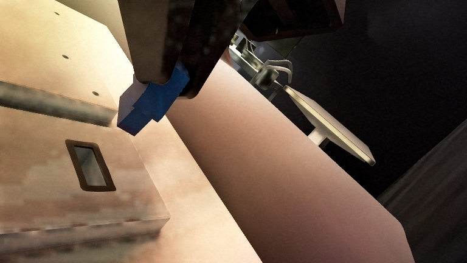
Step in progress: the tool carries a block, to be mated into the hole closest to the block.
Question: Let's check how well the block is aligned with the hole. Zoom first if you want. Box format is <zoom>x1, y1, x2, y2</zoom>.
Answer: <zoom>30, 10, 240, 220</zoom>
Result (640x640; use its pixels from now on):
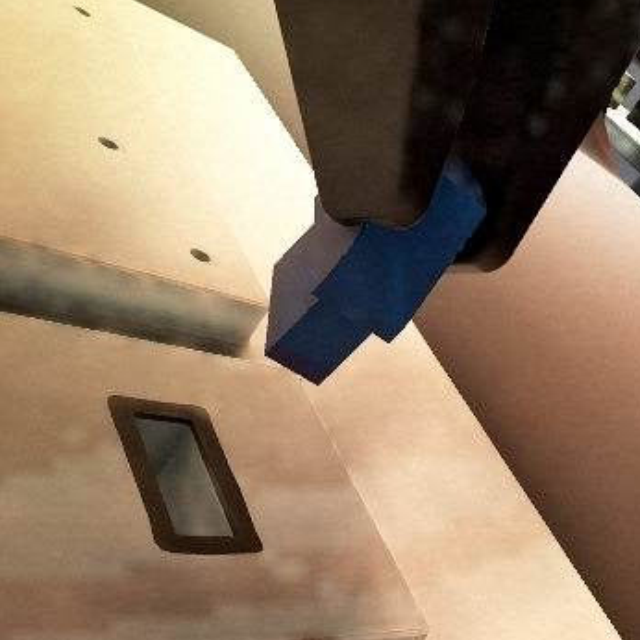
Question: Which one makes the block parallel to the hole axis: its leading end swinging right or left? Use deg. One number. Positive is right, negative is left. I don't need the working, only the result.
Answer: 9
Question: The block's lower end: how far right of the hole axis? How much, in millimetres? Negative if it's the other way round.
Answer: 0.8
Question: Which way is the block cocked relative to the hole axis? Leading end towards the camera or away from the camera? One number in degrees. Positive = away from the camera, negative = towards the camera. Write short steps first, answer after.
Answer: If it were straight, the block would be seen about 64° from end-on
It's seen about 62° from end-on
Its rear end leans 64 - 62 = 2° towards the camera, so its leading end points away from the camera
Answer: 2
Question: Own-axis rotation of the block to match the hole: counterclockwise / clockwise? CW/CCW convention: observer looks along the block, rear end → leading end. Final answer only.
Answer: Counterclockwise
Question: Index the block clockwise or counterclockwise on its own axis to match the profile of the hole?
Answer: Counterclockwise
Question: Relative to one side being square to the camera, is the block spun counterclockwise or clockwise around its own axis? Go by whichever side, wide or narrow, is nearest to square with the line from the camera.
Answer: Counterclockwise
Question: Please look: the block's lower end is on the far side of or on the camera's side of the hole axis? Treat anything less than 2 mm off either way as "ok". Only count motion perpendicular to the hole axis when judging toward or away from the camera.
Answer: Far side
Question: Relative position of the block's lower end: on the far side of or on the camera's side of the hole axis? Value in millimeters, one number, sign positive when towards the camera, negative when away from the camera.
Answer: -3.8
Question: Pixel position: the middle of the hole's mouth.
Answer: (185, 472)
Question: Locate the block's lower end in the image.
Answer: (294, 322)
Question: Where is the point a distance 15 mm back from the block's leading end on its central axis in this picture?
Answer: (382, 233)
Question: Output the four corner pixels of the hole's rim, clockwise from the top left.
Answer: (131, 410), (192, 419), (241, 537), (175, 535)
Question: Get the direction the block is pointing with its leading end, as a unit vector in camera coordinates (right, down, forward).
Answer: [-0.73, 0.63, 0.26]
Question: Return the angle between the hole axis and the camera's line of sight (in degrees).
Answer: 53
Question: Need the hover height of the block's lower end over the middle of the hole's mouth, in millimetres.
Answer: 21.7
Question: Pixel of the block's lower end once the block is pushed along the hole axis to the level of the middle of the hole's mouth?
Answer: (202, 458)
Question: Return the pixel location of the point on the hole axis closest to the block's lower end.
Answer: (279, 331)
